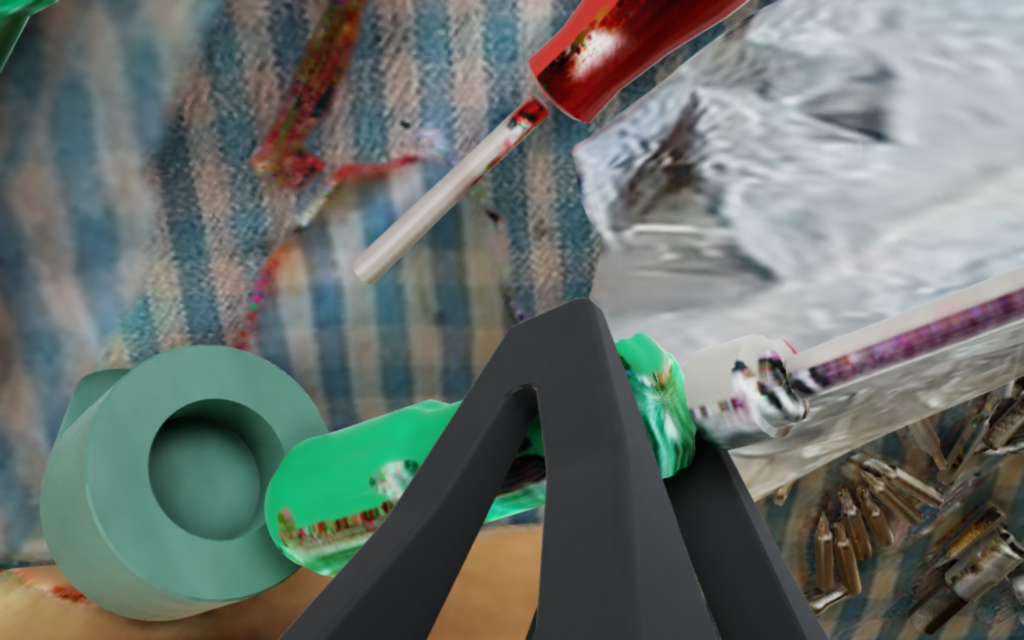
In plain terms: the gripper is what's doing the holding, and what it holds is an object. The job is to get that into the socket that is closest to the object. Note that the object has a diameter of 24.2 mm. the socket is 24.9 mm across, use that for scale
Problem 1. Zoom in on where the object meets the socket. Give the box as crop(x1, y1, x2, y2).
crop(50, 80, 610, 640)
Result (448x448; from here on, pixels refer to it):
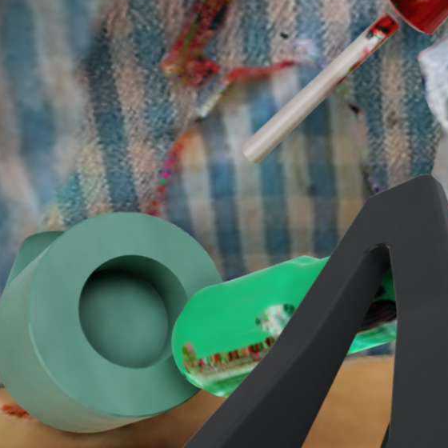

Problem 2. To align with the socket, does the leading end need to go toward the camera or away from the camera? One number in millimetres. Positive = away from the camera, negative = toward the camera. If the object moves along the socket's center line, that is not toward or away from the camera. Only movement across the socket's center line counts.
-8.8

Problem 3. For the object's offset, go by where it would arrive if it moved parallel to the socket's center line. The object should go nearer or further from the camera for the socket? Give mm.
Nearer, 8.8 mm.

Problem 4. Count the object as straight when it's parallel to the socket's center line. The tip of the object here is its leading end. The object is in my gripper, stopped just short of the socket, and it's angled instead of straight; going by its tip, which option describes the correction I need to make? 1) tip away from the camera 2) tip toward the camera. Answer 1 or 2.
1

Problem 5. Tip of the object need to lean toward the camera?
No

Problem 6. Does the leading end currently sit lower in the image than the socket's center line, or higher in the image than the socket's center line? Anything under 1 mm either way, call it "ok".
Lower

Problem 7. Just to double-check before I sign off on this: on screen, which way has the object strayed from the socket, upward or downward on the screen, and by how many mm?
Downward, 13.8 mm
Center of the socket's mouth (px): (136, 310)
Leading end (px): (204, 347)
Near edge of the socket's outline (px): (84, 334)
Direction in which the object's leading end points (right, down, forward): [-0.72, 0.31, 0.62]
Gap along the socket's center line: 3.8 mm
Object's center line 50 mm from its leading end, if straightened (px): (324, 297)
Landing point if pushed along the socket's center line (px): (197, 350)
